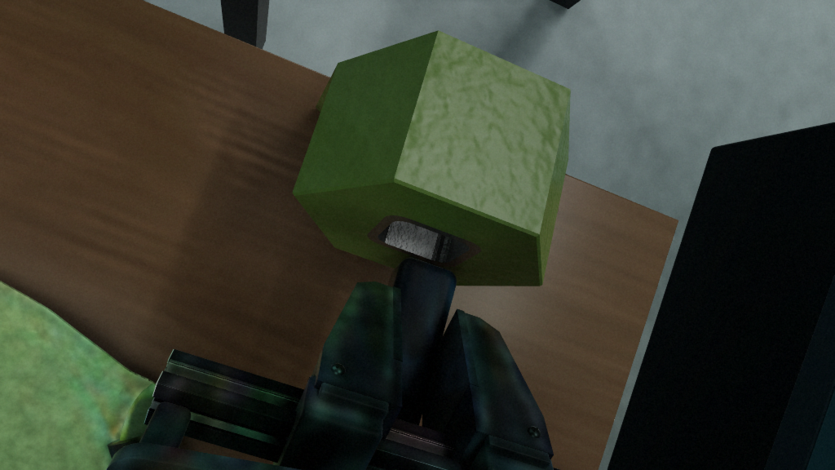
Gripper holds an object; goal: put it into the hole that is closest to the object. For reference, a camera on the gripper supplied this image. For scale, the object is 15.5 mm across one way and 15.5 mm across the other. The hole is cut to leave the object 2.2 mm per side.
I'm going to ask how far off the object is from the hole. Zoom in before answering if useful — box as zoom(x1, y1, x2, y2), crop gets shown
zoom(360, 140, 590, 370)
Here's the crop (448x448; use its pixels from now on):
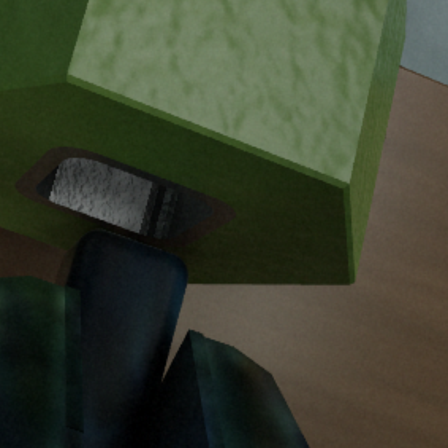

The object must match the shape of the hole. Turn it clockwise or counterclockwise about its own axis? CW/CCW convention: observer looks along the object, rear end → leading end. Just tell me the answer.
Clockwise

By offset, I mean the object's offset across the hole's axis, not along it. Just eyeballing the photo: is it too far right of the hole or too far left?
It's too far right.

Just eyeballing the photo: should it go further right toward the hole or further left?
It should go further left.

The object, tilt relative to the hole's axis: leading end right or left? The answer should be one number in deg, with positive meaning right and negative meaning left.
1

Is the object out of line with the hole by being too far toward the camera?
No

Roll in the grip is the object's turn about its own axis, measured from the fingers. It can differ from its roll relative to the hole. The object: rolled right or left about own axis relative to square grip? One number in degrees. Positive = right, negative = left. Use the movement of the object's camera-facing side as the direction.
-1
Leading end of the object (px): (128, 250)
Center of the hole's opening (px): (121, 200)
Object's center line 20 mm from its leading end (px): (88, 393)
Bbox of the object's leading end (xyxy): [65, 219, 195, 279]
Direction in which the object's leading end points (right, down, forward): [0.26, -0.91, 0.33]
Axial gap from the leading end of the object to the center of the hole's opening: 2 mm
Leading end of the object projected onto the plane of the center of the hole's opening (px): (132, 235)
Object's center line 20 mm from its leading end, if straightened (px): (90, 393)
